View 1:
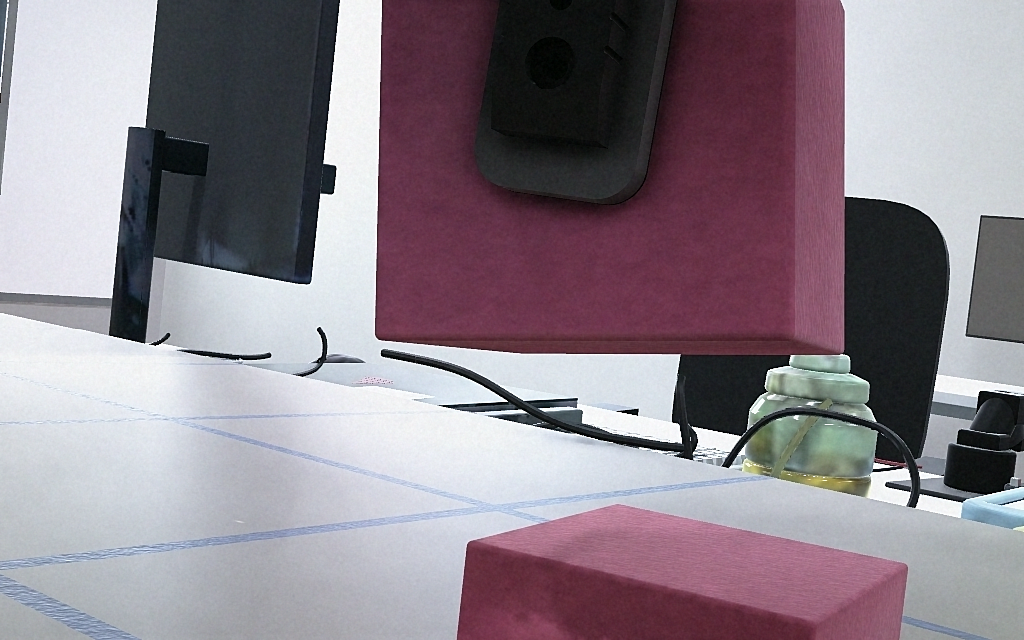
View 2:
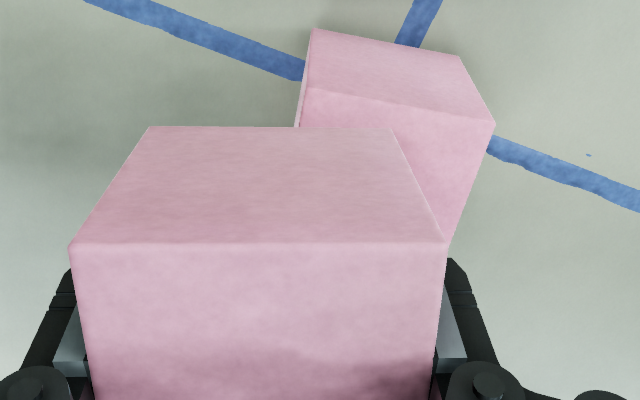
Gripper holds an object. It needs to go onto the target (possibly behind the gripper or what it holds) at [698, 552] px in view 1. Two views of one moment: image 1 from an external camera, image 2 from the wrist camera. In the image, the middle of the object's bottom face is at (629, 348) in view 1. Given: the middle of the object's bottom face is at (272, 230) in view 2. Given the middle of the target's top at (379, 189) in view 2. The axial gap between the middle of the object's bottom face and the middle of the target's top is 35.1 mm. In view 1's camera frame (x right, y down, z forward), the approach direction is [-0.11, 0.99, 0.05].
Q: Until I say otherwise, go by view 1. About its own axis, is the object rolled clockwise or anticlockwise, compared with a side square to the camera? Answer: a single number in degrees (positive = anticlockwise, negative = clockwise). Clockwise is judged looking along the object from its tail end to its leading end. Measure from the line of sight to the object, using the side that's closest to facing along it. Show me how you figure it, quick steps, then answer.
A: Across its leading end, its midline runs from (454, 347) to (823, 349)
Square to the camera, that would run from (441, 346) to (822, 351)
So it's rolled about 15° clockwise
So: -15

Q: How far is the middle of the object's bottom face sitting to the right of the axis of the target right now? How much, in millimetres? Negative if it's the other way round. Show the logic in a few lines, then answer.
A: Leading end at (629, 348), target at (698, 552)
Gap along the axis ≈ 35.1 mm
Pushed straight on, it lands at (603, 577)
Its miss has a component of 90.6 px to the left
Scale that way ≈ 6.22 px/mm
Offset = 90.6 / 6.22 = 14.6 mm
So: -14.6

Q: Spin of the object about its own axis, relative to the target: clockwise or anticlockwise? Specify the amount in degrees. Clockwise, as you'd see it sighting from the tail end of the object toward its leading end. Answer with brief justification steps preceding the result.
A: Across its leading end, its midline runs from (454, 347) to (823, 349)
Matched to the target, that would run from (467, 348) to (816, 348)
So it's rolled about 9° anticlockwise
So: anticlockwise, 9°

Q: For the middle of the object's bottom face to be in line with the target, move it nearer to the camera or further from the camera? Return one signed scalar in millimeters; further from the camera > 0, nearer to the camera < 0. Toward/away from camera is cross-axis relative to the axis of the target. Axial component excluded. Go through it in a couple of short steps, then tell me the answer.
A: View 1: leading end at (629, 348), target at (698, 552)
View 2: leading end at (272, 230), target at (379, 189)
Let g be the gap along the axis, d the offset away from view 1's camera, and s the offset to the right in view 1
s ≈ -14.6 mm
In view 1 it looks 28.6 mm out along the axis: 0.98 g + 0.2 d + 0.01 s = 28.6
In view 2 it looks -28.9 mm across the axis (right is positive): 1.0 d + 0.04 s = -28.9
Solving: g = 35.1 mm, d = -28.3 mm
So: 28.3

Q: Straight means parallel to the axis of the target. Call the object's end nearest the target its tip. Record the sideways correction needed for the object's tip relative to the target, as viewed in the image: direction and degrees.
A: Left, 6°

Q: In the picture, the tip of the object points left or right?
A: right

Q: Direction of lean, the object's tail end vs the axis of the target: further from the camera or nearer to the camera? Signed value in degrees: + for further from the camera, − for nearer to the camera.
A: 5

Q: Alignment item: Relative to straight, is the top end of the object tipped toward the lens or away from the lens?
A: The top end is tipped 5° away from the lens.
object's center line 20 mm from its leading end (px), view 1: (631, 216)
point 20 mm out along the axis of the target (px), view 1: (711, 437)
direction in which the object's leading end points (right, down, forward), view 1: [-0.02, 1.00, -0.05]
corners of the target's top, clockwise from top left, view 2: (305, 86), (498, 122), (439, 274), (274, 247)
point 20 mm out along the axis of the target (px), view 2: (383, 225)
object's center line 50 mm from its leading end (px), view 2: (265, 358)
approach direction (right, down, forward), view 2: [0.02, -0.53, 0.84]
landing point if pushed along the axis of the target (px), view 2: (282, 165)
